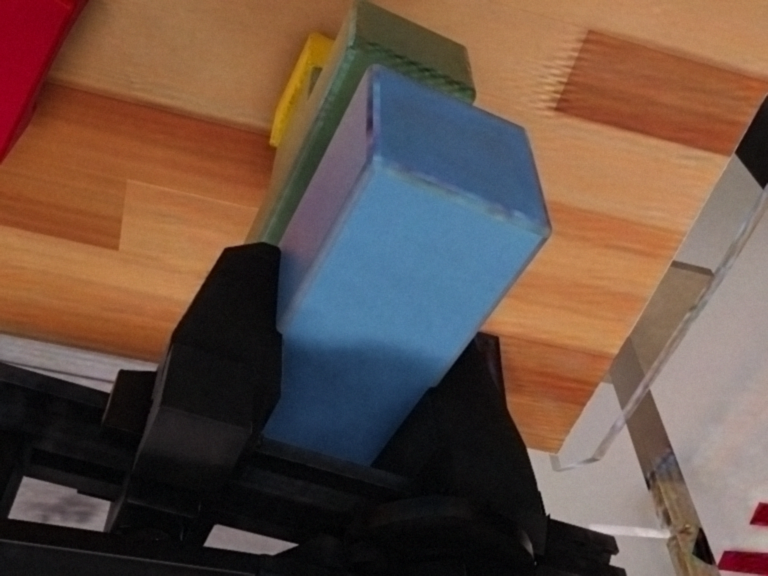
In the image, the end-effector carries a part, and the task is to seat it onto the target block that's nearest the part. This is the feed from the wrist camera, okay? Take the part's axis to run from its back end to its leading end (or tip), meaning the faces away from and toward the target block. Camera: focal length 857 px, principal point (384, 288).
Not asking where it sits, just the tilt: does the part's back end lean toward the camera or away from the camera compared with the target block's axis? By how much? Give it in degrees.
away, 5°
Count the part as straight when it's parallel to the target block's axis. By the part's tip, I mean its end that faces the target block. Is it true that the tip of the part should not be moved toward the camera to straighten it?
Yes
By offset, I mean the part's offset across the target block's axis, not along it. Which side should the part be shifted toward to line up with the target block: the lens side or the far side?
the far side
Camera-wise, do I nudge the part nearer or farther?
farther
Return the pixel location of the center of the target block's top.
(334, 227)
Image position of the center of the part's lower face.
(342, 282)
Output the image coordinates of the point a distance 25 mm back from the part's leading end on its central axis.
(338, 378)
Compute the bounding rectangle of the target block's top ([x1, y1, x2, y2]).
[213, 36, 480, 372]
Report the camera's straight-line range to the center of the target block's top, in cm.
20.3 cm
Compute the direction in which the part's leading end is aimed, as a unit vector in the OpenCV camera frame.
[-0.01, -0.66, 0.75]
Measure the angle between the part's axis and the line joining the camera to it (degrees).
41°
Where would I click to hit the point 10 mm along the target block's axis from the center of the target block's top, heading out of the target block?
(333, 250)
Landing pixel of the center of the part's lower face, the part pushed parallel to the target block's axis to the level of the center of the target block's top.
(346, 184)
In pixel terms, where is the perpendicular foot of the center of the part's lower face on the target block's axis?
(328, 328)
